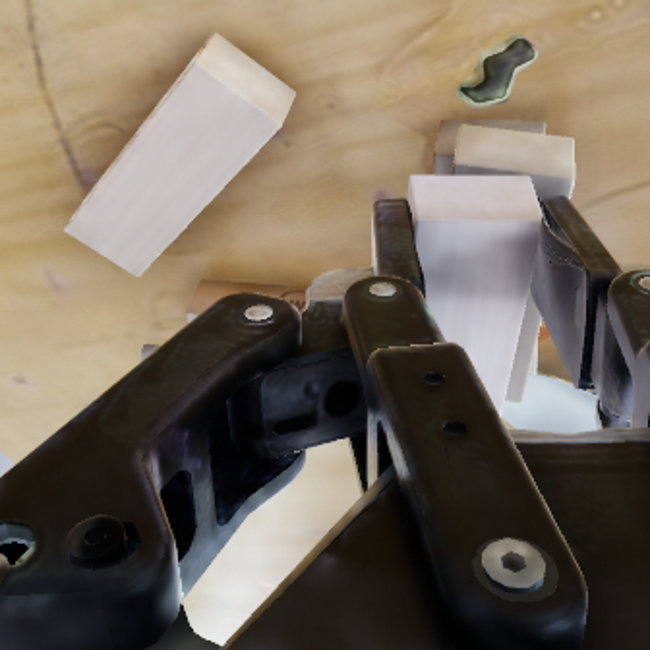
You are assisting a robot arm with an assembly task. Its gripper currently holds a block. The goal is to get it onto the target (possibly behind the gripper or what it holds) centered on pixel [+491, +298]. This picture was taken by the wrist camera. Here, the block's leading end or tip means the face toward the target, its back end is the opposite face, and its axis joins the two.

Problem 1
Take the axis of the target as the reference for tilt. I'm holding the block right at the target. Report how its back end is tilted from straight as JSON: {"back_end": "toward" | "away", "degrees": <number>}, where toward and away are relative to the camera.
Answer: {"back_end": "toward", "degrees": 2}
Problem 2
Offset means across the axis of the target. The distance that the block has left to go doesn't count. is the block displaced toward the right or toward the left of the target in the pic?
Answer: toward the left
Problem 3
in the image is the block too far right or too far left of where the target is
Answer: too far left
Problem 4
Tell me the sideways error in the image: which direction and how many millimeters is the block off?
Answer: Left, 8.9 mm
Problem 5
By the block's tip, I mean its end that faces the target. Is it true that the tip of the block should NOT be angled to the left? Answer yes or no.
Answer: yes
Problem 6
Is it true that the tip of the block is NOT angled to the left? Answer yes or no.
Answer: no
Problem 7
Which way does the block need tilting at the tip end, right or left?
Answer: Right
